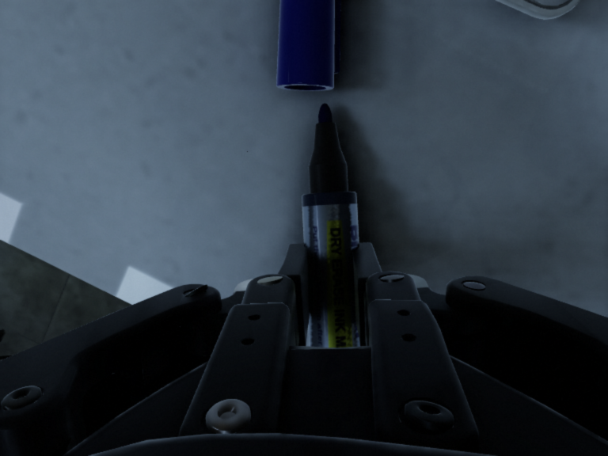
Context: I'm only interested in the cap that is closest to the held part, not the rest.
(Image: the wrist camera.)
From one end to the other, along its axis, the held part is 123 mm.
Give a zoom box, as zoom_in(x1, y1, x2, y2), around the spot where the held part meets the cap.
zoom_in(270, 60, 410, 200)
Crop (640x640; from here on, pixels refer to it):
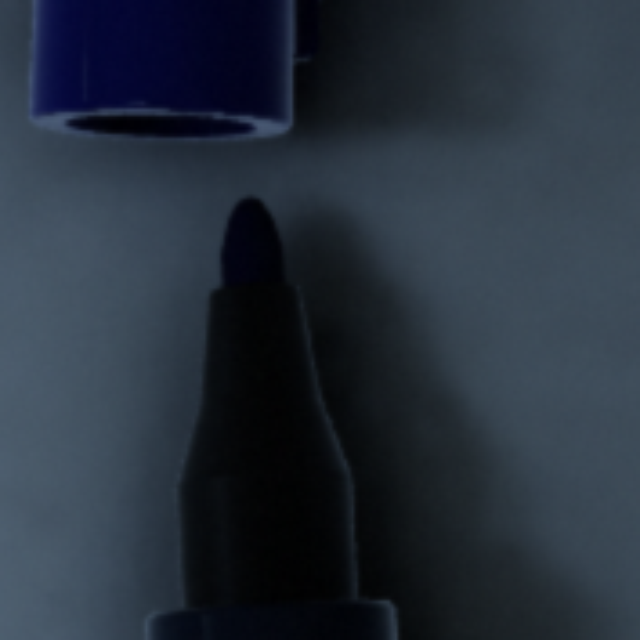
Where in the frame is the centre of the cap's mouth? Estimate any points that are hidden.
(160, 125)
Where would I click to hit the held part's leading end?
(249, 196)
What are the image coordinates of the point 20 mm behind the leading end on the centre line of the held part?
(262, 469)
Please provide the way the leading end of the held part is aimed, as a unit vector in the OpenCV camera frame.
[-0.05, -1.00, -0.02]
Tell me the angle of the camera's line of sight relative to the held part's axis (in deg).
76
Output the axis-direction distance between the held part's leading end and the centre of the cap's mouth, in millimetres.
4
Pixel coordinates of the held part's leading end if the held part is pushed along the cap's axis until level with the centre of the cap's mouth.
(251, 136)
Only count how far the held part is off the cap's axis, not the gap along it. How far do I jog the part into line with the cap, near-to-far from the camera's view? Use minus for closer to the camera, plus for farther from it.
-5 mm
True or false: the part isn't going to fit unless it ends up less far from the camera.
True
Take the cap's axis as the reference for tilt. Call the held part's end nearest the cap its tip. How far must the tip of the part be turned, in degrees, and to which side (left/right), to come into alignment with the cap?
5 degrees, right
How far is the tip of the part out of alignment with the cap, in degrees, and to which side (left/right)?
5 degrees, left
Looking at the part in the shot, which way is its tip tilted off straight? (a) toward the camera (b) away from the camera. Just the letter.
b
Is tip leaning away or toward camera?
away
